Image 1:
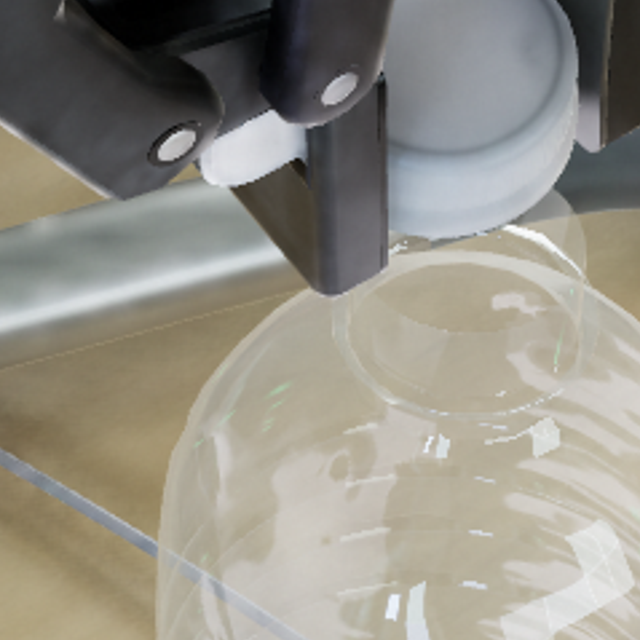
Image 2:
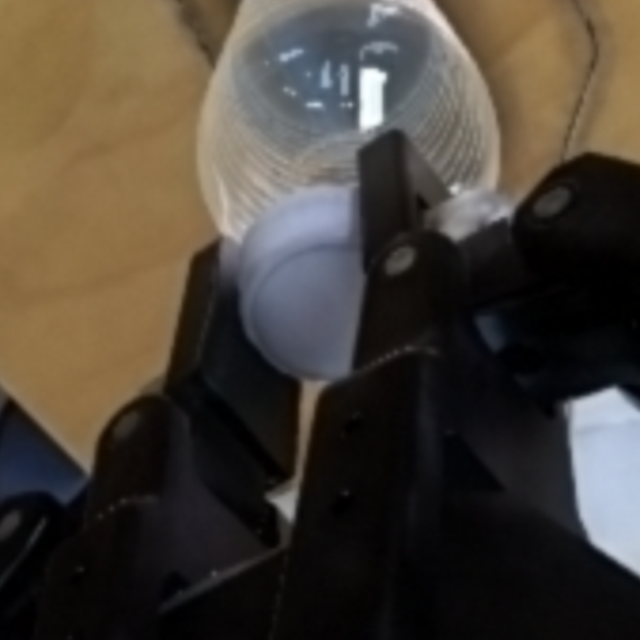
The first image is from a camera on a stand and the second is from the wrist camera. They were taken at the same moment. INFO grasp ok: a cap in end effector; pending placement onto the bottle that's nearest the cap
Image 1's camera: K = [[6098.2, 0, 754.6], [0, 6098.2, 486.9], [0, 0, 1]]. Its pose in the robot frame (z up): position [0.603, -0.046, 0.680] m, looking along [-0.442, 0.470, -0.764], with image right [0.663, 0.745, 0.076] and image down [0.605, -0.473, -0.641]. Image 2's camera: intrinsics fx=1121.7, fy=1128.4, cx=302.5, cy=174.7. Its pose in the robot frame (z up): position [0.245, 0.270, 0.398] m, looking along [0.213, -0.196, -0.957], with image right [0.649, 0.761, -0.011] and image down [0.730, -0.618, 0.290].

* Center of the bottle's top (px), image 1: (464, 308)
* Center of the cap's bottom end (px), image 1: (433, 113)
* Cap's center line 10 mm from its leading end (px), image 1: (439, 61)
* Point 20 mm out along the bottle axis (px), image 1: (472, 176)
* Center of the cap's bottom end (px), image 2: (331, 265)
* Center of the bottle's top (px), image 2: (353, 209)
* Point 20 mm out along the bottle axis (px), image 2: (357, 249)
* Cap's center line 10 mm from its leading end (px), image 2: (334, 306)
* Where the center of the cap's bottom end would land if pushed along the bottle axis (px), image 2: (329, 206)
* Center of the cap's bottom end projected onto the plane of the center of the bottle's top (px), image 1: (423, 303)

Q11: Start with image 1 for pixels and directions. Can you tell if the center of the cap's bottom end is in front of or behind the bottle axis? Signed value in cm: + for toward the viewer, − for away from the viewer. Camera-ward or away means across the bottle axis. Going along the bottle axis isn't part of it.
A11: -0.04

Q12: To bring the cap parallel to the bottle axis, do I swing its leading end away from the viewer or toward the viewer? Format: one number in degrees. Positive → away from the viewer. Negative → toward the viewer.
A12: -13

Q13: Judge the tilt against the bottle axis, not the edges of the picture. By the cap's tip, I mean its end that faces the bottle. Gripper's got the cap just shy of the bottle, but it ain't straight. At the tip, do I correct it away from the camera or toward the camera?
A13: Toward

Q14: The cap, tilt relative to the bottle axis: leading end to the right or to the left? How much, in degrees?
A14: 2 degrees left

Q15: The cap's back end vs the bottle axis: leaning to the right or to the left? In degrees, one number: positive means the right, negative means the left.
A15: 2

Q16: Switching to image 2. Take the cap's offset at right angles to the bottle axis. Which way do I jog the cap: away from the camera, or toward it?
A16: away

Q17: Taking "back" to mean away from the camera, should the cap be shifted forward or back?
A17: back
